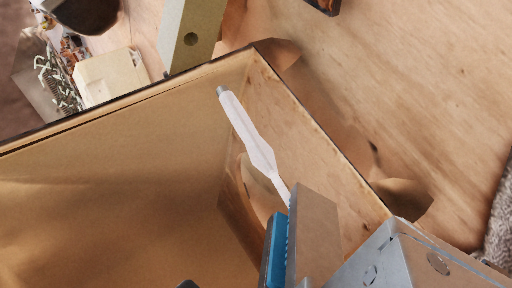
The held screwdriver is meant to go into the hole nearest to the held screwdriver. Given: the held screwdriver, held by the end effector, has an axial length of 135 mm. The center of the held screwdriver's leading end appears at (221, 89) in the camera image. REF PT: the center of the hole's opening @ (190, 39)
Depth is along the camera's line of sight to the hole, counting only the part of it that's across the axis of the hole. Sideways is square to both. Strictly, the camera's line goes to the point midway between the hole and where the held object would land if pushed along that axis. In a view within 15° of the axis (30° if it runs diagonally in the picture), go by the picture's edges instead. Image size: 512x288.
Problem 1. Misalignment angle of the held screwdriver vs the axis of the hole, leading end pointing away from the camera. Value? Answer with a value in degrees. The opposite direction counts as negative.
-4
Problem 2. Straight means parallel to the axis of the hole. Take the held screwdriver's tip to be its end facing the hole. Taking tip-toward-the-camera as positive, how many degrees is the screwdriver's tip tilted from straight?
4 degrees
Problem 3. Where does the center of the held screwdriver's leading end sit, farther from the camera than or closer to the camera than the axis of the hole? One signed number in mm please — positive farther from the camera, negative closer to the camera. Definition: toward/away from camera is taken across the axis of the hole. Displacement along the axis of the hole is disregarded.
1.0
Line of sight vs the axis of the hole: 30°
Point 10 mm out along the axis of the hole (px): (194, 45)
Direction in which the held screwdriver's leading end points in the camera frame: [-0.40, -0.66, 0.63]
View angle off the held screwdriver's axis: 42°
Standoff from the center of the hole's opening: 70.6 mm
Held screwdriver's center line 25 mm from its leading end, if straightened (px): (235, 112)
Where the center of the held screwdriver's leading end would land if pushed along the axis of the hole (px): (192, 39)
